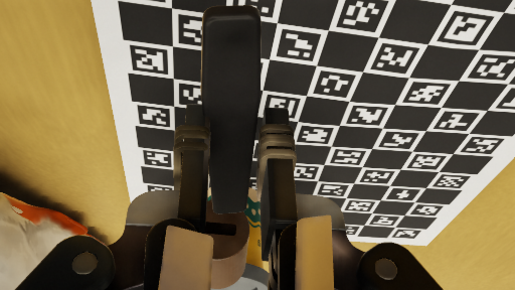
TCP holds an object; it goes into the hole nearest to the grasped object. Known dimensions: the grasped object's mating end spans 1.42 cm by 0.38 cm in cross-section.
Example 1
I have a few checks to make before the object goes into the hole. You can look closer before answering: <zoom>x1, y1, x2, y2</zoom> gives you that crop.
<zoom>170, 130, 300, 260</zoom>
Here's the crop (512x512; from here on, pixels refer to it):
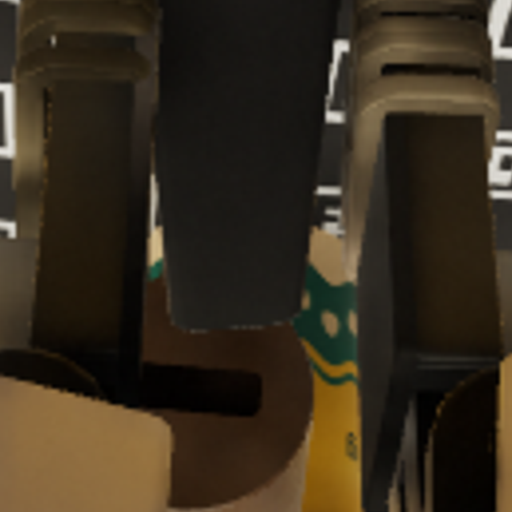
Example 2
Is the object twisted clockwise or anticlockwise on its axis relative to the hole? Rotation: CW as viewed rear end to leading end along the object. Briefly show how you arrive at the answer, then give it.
Across its leading end, its midline runs from (177, 320) to (296, 308)
Matched to the hole, that would run from (177, 309) to (296, 319)
So it's rolled about 12° anticlockwise
Answer: anticlockwise
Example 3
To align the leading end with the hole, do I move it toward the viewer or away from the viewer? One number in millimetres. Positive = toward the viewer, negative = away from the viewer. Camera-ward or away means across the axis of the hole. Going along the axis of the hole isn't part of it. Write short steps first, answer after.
Leading end at (237, 314), hole at (187, 388)
Gap along the axis ≈ 17.4 mm
Pushed straight in, it lands at (234, 383)
Its miss has a component of 5.5 px away from the viewer
Scale that way ≈ 9.09 px/mm
Offset = 5.5 / 9.09 = 0.6 mm
Answer: 0.6
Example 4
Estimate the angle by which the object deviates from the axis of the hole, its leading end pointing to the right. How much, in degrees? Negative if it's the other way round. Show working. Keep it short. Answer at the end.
Leading end at (237, 314)
50 mm back along its center line: (242, 43)
If it were straight, that would be at (246, 46)
The difference has a component of 4.5 px to the left
At about 13.11 px/mm, that's 4.5 / 13.11 = 0.3 mm
Its rear end leans asin(0.3 / 50) = 0° that way
Answer: 0
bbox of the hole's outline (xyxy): [109, 359, 263, 418]
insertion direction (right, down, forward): [-0.06, 0.51, 0.86]
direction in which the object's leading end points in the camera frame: [-0.05, 0.52, 0.86]
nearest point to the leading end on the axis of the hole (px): (186, 320)
